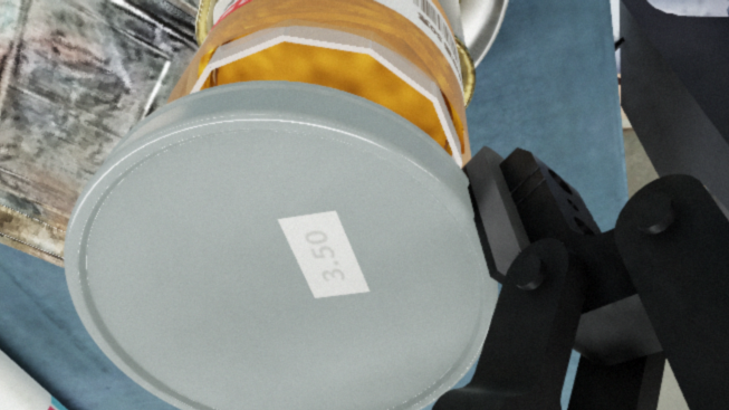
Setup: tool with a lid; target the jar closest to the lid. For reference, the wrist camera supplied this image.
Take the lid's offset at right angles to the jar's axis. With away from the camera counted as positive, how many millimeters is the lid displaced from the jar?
-3 mm

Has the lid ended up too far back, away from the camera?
No

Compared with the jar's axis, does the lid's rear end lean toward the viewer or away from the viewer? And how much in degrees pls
Toward, 6.1°
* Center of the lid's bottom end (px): (297, 269)
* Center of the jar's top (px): (319, 175)
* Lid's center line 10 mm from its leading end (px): (290, 300)
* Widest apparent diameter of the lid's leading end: 406 px
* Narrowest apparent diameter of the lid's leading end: 312 px
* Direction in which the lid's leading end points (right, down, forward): [-0.02, -0.59, 0.81]
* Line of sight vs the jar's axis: 36.6°

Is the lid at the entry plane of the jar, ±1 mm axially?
No
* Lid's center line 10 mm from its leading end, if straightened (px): (289, 304)
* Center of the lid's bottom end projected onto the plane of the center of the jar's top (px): (319, 166)
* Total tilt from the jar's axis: 6.1°
